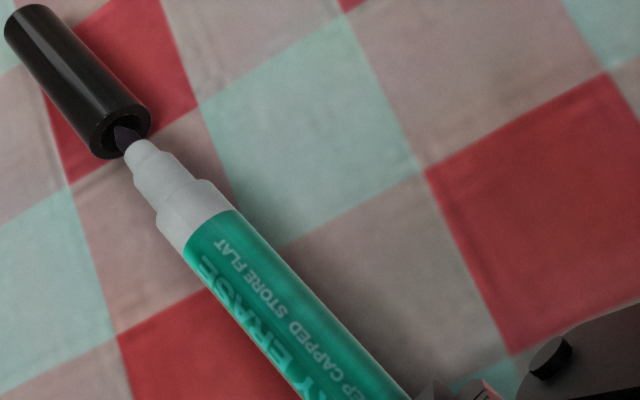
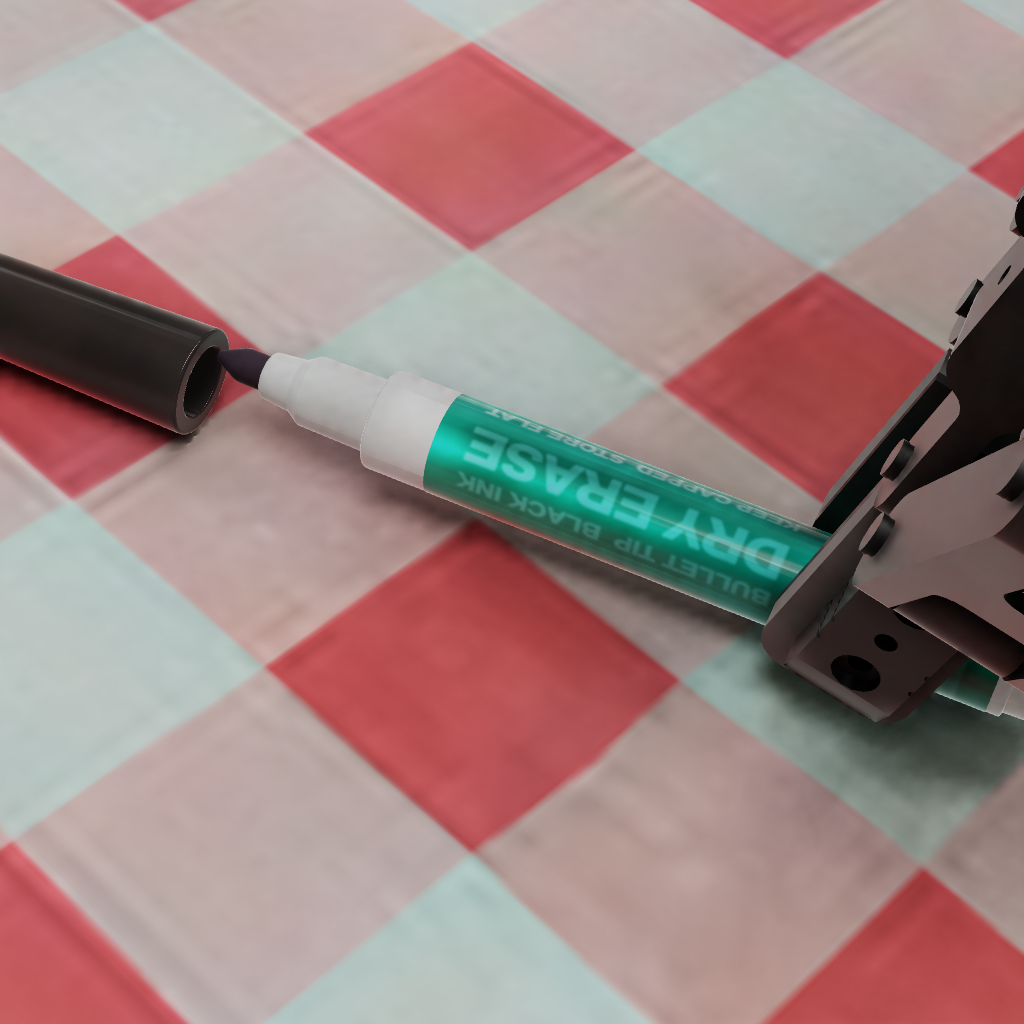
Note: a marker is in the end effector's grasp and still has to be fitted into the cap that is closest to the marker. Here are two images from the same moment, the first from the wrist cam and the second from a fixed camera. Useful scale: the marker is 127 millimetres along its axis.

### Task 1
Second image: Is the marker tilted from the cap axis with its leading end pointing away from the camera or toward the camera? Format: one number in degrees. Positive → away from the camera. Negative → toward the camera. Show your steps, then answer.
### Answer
Leading end at (218, 355)
50 mm back along its center line: (535, 477)
If it were straight, that would be at (534, 475)
The difference has a component of 1.2 px away from the camera
At about 1.58 px/mm, that's 1.2 / 1.58 = 0.8 mm
Its back end leans asin(0.8 / 50) = 1° that way, so its leading end points toward the camera
Final answer: -1
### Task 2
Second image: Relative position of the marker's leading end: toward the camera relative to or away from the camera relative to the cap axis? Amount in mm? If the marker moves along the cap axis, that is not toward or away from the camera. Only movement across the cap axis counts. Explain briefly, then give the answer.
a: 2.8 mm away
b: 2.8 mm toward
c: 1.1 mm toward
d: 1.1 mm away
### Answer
The second image: leading end at (218, 355), cap at (202, 382)
The first image: leading end at (116, 127), cap at (122, 133)
Let g be the gap along the axis, d the offset away from the second image's camera, and s the offset downward in the second image
s ≈ -4.5 mm
In the second image it looks 0.7 mm out along the axis: 0.93 g + 0.37 d = 0.7
In the first image it looks -0.1 mm across the axis (right is positive): 0.86 d - 0.52 s = -0.1
Solving: g = 1.9 mm, d = -2.8 mm
Final answer: b
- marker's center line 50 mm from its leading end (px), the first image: (253, 283)
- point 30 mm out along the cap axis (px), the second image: (387, 453)
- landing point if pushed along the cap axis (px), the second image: (207, 350)
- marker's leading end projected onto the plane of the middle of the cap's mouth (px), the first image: (112, 122)
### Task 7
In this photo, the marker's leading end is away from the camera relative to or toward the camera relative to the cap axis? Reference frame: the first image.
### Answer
toward
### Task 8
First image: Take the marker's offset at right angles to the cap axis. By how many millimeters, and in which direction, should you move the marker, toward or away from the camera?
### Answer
5.4 mm away from the camera
